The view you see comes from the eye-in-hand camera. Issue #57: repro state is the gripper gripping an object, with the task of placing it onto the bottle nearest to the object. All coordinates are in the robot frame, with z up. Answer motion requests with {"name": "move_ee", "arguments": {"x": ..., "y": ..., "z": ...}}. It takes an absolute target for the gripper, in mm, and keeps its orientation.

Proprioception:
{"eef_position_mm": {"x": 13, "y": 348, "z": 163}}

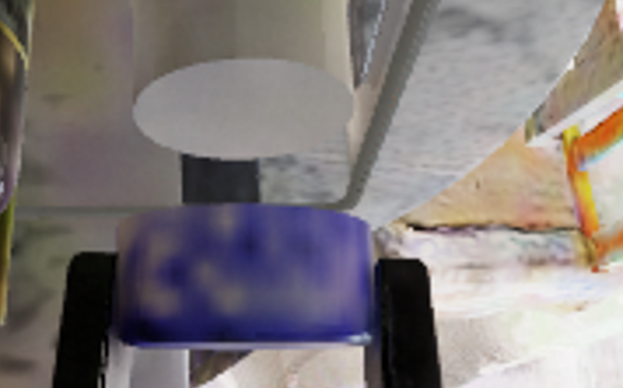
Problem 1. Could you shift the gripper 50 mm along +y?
{"name": "move_ee", "arguments": {"x": 13, "y": 398, "z": 163}}
